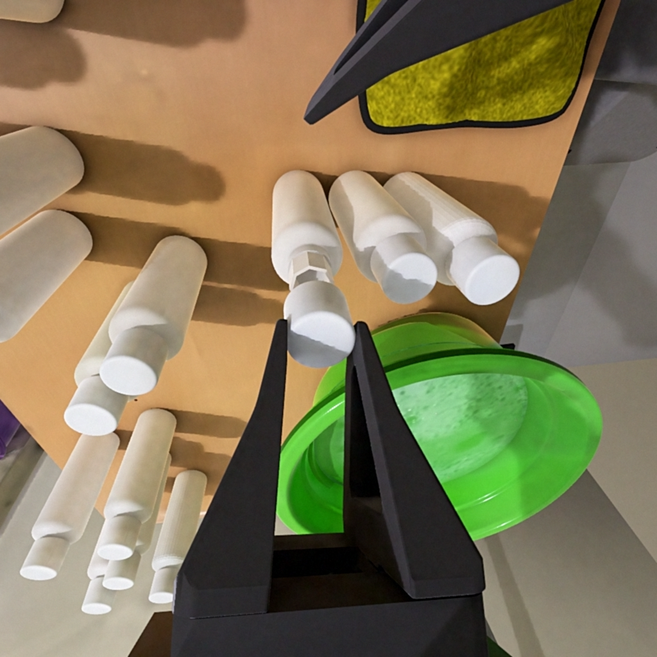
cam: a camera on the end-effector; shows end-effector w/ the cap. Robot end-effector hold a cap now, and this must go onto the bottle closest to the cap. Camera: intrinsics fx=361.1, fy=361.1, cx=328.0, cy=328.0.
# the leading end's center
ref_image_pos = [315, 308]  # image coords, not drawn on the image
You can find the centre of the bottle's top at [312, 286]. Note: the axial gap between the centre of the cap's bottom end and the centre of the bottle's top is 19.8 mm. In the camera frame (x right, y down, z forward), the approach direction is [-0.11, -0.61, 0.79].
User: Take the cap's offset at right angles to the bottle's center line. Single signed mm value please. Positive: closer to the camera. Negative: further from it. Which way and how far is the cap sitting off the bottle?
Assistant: 2
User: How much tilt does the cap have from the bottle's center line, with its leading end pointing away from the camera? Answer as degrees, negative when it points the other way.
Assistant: 2
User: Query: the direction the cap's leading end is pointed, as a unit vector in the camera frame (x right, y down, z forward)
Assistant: [-0.12, -0.58, 0.81]
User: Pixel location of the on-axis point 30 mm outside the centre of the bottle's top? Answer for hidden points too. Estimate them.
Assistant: [318, 326]
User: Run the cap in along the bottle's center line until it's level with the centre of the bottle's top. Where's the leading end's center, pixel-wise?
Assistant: [311, 283]
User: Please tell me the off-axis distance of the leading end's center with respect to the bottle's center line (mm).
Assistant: 2
